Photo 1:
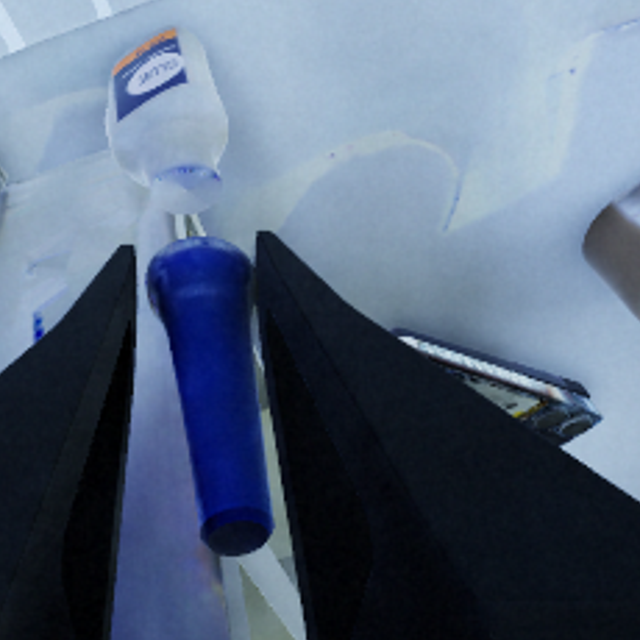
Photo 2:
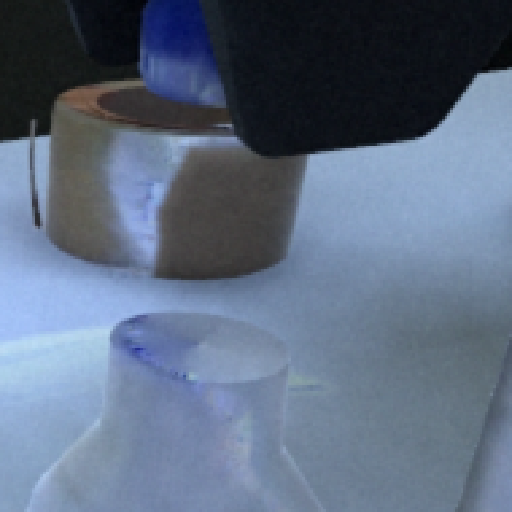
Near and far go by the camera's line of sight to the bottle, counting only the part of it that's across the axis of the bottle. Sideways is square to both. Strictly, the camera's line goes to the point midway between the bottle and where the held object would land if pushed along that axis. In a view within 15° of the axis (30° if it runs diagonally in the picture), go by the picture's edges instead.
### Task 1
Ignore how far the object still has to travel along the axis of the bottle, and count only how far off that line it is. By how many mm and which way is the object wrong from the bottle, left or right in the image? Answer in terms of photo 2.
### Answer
1.9 mm right
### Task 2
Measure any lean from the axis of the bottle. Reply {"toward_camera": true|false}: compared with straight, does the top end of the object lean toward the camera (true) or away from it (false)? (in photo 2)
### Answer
{"toward_camera": true}
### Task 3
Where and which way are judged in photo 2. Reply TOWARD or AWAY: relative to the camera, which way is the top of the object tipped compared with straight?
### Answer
TOWARD
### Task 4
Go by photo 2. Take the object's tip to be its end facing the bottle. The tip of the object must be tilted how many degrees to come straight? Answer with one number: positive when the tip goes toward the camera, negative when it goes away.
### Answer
+4.1°
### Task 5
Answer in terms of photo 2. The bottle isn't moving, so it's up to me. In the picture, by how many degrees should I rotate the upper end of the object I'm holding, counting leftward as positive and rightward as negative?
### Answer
-5.4°
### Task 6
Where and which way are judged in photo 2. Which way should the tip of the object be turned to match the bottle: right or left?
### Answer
Left
